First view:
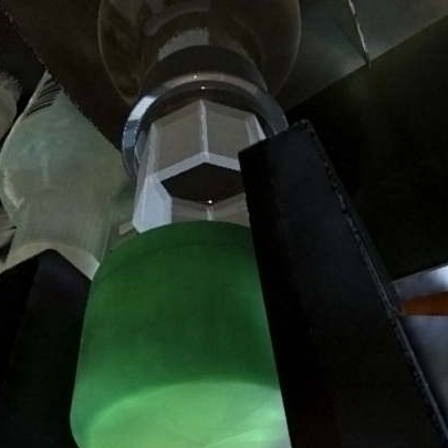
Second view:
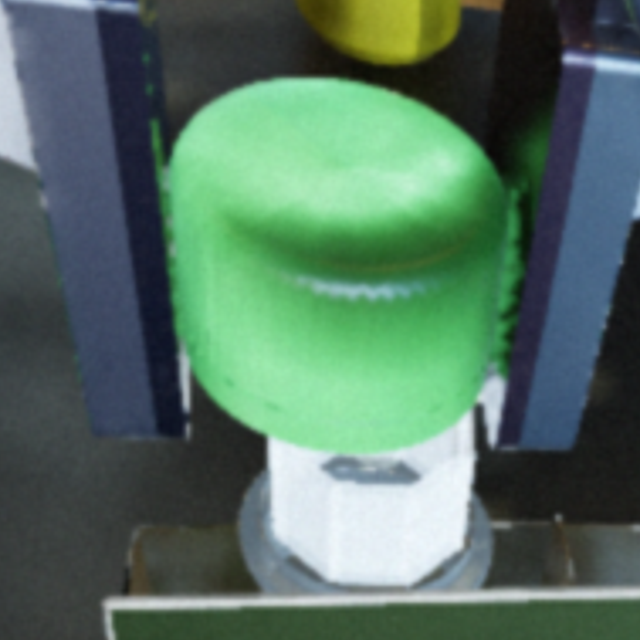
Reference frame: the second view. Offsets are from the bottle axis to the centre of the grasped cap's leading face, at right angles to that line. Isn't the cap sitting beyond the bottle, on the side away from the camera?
No

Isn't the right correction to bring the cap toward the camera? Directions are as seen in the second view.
No

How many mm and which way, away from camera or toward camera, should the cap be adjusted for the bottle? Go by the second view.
3 mm away from the camera.

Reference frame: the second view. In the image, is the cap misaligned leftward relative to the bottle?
Yes

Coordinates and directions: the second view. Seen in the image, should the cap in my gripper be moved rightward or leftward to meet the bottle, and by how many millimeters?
Rightward, 3 mm
